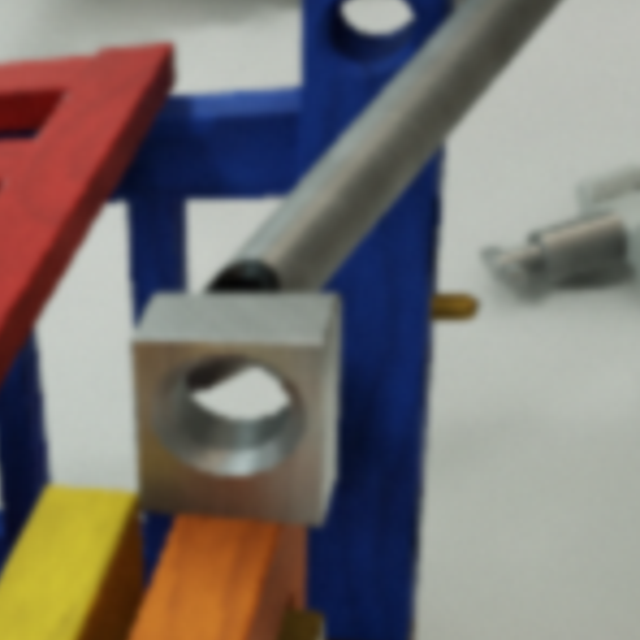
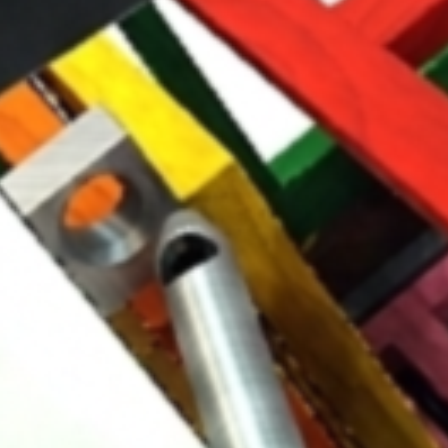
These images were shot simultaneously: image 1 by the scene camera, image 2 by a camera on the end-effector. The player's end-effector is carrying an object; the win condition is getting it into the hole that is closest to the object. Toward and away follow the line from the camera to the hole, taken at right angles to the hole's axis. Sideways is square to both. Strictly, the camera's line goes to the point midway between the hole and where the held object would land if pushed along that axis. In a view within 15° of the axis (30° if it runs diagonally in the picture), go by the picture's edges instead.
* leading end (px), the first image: (189, 372)
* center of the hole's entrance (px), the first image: (243, 367)
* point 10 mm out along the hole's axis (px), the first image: (265, 310)
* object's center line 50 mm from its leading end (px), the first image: (412, 116)
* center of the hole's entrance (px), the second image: (109, 217)
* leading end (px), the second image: (183, 227)
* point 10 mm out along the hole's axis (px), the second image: (147, 260)
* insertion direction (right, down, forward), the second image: [-0.46, -0.41, 0.79]
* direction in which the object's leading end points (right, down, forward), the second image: [-0.23, -0.50, 0.83]
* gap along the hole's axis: 0.48 cm
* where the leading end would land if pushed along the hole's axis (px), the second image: (165, 207)
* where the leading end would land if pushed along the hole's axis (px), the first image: (177, 400)

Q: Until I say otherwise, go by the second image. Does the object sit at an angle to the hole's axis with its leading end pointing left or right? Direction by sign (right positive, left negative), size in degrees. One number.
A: 14

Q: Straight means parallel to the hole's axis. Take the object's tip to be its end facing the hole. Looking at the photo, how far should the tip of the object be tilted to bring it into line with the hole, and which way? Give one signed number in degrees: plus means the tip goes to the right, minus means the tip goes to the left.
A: -14°

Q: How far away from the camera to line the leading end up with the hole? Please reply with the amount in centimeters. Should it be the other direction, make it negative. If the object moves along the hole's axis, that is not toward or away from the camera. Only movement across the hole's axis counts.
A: -0.39

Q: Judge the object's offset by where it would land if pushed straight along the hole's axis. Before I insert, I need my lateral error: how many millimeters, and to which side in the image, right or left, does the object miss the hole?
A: 5.0 mm, right

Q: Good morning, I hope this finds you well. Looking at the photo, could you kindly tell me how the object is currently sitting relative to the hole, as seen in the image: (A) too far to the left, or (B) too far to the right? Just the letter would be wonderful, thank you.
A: B

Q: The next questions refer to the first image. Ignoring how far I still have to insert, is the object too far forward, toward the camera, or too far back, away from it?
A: It's too far back.

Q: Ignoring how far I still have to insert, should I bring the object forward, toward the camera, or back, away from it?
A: I should bring it forward.
